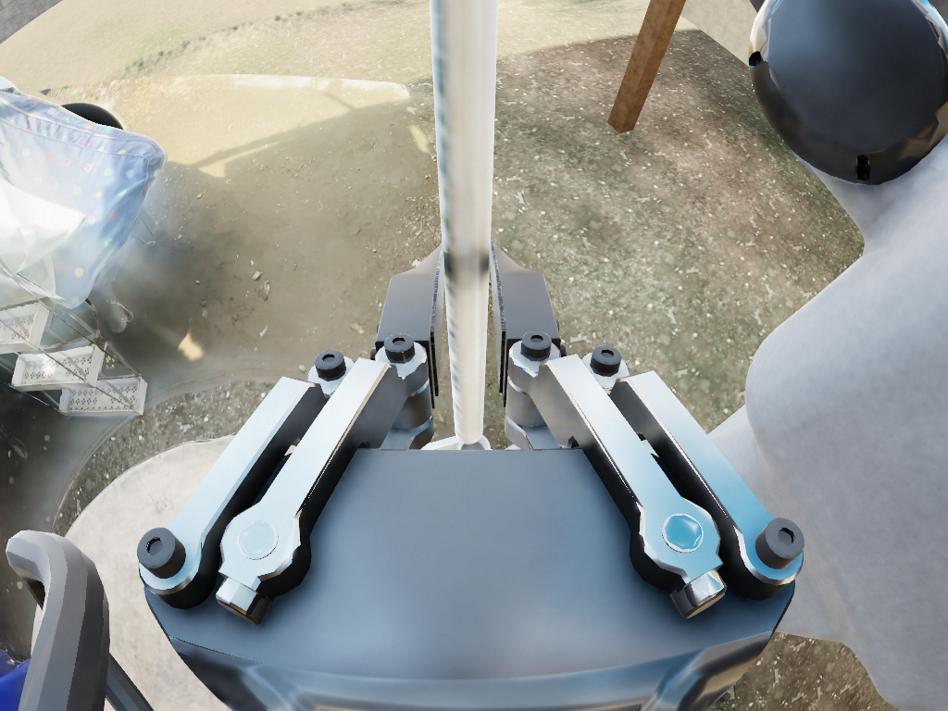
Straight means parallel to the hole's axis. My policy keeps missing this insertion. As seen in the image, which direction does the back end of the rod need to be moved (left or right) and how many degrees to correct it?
Right, 3.5 degrees
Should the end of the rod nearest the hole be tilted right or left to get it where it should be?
left
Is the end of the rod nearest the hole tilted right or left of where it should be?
right
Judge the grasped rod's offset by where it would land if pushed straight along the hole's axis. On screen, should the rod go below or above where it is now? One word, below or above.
below
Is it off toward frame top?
Yes
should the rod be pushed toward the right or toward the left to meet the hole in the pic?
toward the right
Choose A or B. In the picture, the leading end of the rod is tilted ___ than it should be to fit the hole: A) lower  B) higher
A
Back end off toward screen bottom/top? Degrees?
Toward screen top, 13.0°
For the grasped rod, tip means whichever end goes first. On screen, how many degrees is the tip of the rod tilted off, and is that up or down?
13.0°, down
